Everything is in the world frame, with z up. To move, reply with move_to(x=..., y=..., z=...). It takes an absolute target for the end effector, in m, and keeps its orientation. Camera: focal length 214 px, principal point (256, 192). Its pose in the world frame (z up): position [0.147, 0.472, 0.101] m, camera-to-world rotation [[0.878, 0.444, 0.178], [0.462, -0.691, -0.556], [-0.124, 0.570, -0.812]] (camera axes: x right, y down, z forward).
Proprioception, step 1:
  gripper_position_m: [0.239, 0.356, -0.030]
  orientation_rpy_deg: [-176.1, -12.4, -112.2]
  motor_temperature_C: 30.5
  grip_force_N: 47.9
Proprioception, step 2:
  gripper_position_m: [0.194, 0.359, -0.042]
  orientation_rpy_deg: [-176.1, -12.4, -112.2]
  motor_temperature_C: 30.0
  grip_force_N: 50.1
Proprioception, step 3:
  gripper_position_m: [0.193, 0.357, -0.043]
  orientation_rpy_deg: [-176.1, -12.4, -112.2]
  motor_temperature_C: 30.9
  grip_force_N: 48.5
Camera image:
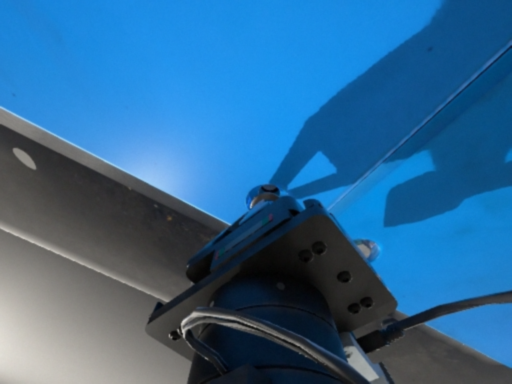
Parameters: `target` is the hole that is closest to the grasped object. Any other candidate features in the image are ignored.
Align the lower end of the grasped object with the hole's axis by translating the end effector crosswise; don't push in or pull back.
move_to(x=0.193, y=0.357, z=-0.043)
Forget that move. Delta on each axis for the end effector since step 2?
[-0.001, -0.002, -0.001]
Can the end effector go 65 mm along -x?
move_to(x=0.128, y=0.357, z=-0.043)
